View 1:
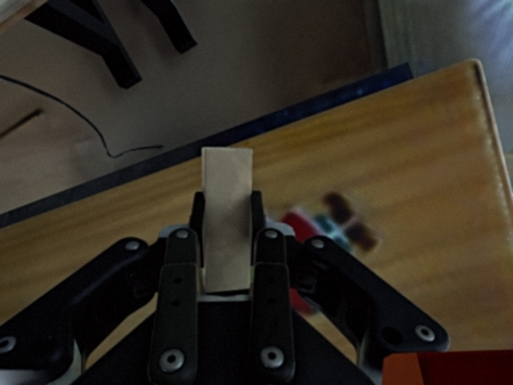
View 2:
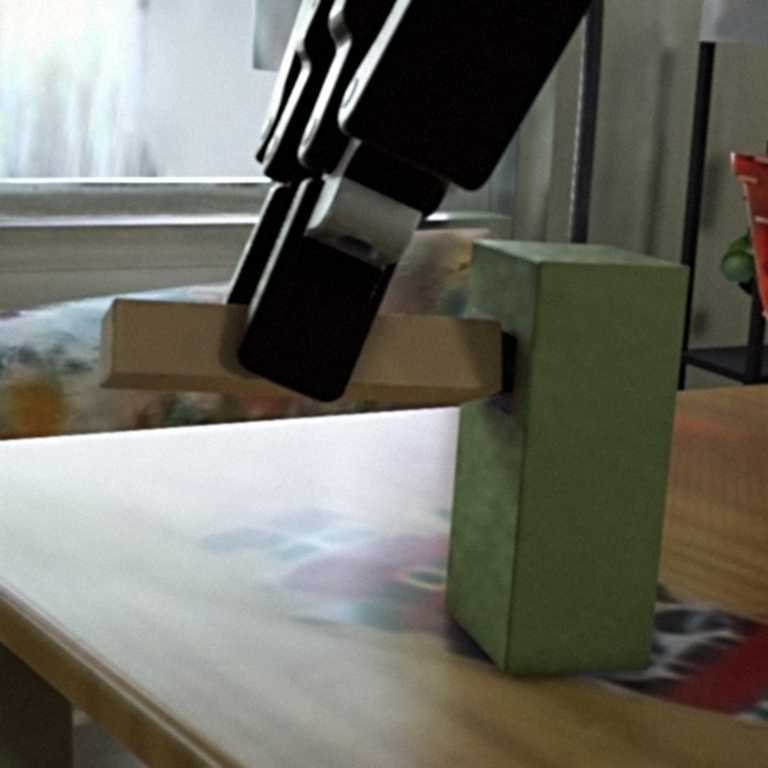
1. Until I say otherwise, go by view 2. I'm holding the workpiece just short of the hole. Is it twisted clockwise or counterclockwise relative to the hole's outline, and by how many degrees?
Counterclockwise, 18 degrees.
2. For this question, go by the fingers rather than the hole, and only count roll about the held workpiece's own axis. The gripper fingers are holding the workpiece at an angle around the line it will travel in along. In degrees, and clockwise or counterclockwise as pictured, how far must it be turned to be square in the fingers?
11 degrees, clockwise
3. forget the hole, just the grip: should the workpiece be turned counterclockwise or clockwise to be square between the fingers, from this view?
clockwise
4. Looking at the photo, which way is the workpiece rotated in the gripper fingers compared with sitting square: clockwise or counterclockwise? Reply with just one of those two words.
counterclockwise
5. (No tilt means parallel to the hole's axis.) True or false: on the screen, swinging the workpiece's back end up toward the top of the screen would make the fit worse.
True
